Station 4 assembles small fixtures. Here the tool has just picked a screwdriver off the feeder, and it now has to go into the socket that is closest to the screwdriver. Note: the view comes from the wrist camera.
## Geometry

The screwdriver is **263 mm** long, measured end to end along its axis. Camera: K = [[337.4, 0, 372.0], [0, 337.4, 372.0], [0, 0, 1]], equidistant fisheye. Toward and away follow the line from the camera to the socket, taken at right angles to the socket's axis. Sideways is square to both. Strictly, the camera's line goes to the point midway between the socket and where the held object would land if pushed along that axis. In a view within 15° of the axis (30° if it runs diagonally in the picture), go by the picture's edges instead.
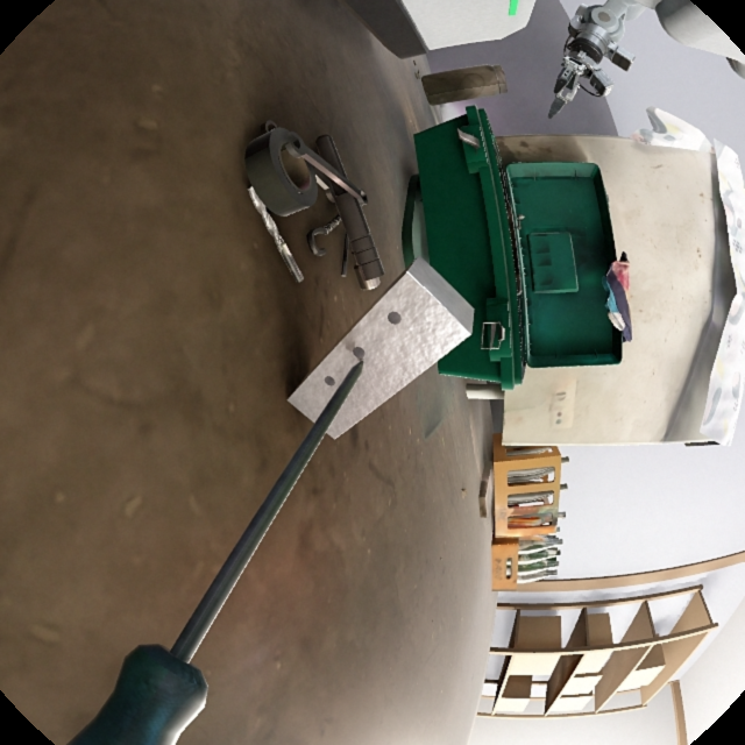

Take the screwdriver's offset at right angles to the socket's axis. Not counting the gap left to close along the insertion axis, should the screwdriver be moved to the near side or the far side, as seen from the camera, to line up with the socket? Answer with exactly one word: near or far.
near

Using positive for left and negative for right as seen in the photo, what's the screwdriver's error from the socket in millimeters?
-4.0 mm

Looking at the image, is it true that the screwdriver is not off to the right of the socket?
No
